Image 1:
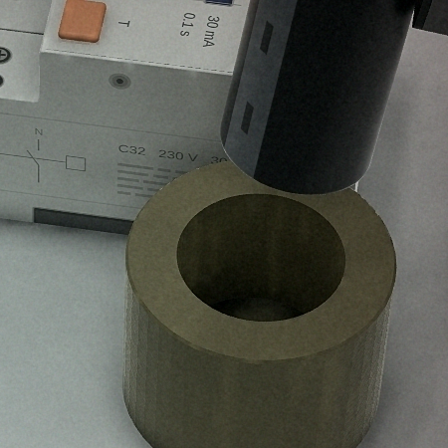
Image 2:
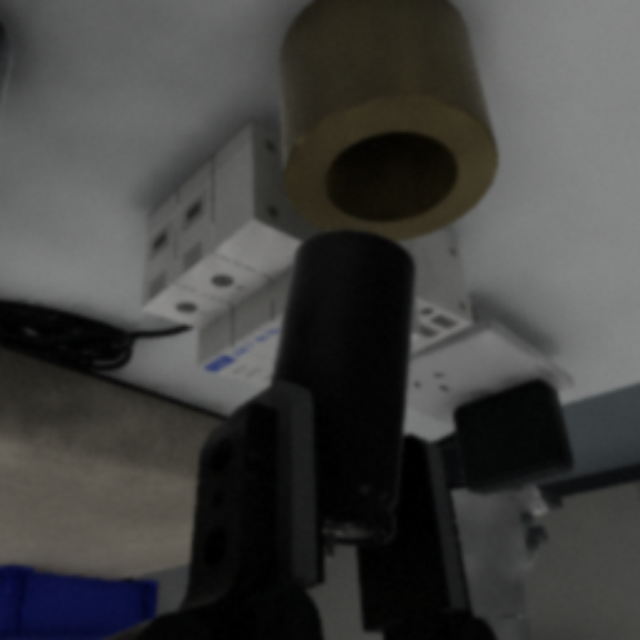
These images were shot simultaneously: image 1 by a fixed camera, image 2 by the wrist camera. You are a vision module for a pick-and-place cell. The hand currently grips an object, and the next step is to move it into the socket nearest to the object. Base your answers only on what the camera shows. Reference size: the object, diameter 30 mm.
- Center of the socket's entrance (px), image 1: (261, 256)
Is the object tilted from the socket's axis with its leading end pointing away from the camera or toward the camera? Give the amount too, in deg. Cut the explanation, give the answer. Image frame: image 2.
Toward, 1°
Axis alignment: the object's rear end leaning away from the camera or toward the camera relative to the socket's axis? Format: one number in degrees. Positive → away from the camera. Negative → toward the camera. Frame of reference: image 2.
+1
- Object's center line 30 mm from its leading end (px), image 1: (326, 25)
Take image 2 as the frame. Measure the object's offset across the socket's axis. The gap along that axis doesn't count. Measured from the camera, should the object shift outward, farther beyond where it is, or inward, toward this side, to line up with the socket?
Inward
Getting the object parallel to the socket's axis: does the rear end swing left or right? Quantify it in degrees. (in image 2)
Right, 11°
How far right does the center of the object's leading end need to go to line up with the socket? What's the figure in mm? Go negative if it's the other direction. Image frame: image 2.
+11.2
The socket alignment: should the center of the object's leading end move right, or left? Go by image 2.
Right
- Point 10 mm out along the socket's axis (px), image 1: (263, 222)
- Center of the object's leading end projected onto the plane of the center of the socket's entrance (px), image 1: (288, 217)
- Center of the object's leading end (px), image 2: (355, 263)
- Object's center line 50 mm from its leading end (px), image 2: (329, 465)
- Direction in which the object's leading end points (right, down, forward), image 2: [0.10, -0.90, 0.42]
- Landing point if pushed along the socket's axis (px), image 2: (349, 197)
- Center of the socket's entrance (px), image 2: (391, 181)
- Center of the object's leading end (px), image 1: (294, 147)
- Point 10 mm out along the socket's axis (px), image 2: (396, 213)
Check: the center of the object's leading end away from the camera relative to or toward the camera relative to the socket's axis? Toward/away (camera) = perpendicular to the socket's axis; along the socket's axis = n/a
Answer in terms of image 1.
Away
